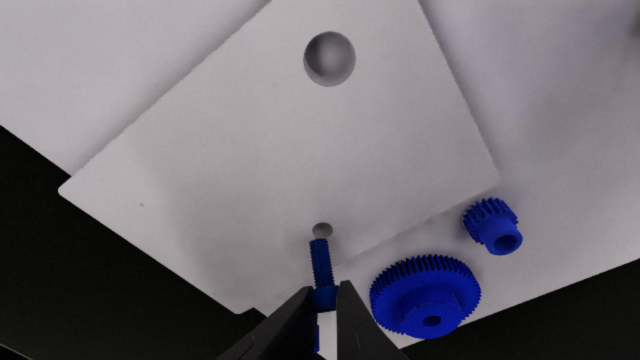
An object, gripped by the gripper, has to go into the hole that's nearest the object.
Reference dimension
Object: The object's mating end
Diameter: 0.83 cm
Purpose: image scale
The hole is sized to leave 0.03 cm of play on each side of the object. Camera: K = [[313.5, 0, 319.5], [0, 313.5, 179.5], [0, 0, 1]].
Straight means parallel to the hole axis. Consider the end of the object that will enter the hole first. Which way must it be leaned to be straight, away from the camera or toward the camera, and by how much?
Away from the camera, 27°

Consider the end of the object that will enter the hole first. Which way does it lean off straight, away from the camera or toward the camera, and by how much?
Toward the camera, 27°

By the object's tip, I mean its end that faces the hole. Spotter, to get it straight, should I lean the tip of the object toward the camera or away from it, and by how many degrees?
Away from the camera, 27°

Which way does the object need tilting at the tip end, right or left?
Right

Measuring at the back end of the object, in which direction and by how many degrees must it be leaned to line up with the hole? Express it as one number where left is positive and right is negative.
+7°

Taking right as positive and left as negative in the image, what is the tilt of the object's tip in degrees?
-7°

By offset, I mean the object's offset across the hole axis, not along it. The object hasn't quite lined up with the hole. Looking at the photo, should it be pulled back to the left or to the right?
It should be pulled back to the right.
